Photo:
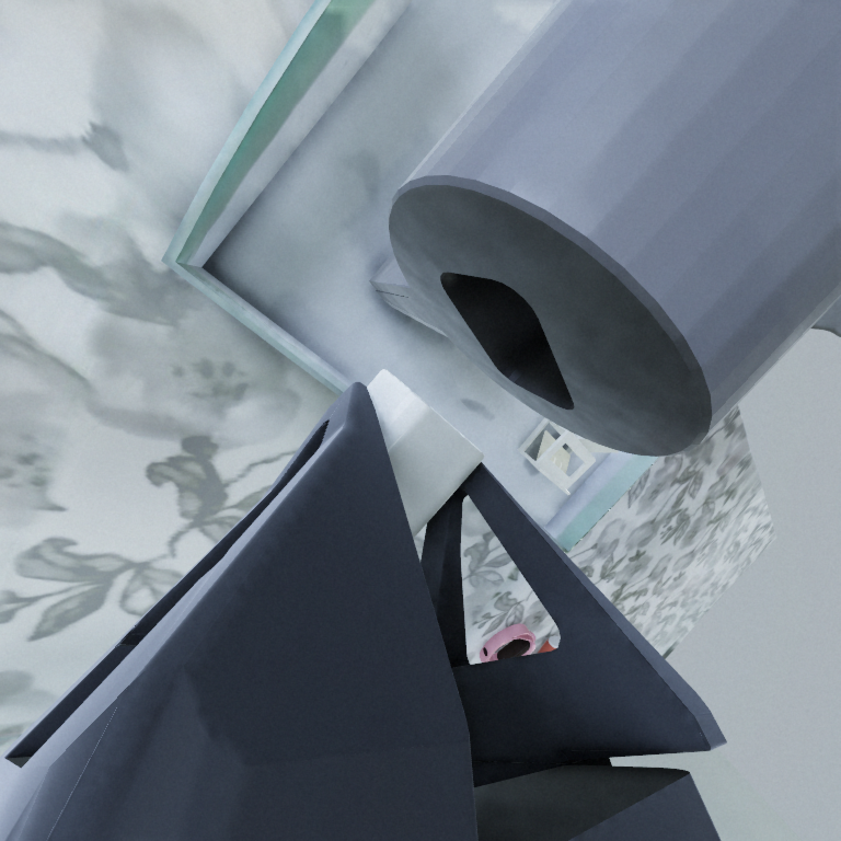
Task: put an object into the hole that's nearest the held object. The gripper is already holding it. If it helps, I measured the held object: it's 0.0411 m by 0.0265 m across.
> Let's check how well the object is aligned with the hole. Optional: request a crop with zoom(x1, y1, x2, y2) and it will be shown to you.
zoom(350, 190, 670, 510)
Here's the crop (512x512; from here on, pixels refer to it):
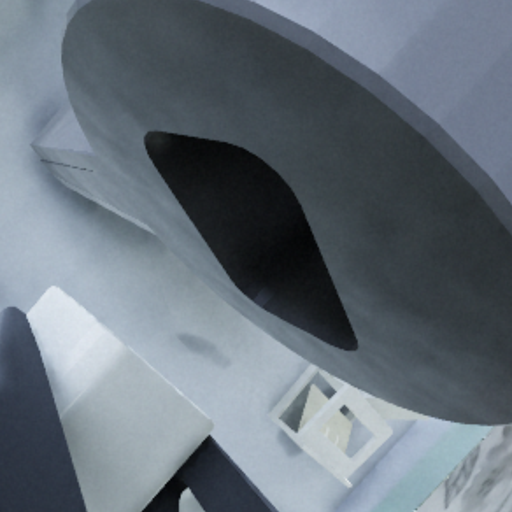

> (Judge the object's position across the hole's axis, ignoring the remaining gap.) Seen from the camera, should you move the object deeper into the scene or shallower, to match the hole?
Shallower

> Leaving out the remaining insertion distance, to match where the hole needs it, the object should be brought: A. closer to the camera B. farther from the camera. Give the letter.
A

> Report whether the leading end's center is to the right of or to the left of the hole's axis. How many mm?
left, 3.0 mm

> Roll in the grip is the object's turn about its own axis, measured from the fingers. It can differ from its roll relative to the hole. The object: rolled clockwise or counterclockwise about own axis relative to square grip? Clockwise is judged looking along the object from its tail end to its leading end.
clockwise

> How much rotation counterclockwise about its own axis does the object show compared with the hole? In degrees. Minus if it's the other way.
3
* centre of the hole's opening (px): (254, 252)
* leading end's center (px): (138, 356)
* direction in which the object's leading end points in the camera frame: [0.65, -0.76, -0.04]
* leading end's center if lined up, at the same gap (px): (152, 367)
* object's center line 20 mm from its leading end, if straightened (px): (72, 430)
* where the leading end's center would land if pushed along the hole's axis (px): (214, 270)
